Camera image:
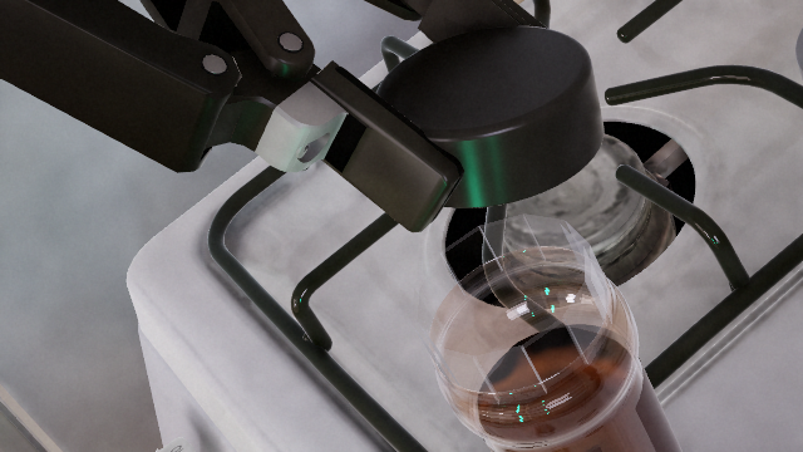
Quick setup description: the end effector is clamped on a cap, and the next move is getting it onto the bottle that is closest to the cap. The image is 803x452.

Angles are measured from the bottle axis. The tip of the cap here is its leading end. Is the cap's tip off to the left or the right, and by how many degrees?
The left, 12°
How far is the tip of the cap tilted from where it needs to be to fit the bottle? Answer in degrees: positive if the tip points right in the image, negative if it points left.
-12°
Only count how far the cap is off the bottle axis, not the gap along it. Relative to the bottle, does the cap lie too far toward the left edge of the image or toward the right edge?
It lies too far toward the right edge.
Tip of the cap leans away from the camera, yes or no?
No
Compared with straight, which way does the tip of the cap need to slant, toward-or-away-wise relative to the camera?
Away from the camera
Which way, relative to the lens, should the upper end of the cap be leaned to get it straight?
Toward the lens
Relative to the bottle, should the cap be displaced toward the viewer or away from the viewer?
Toward the viewer
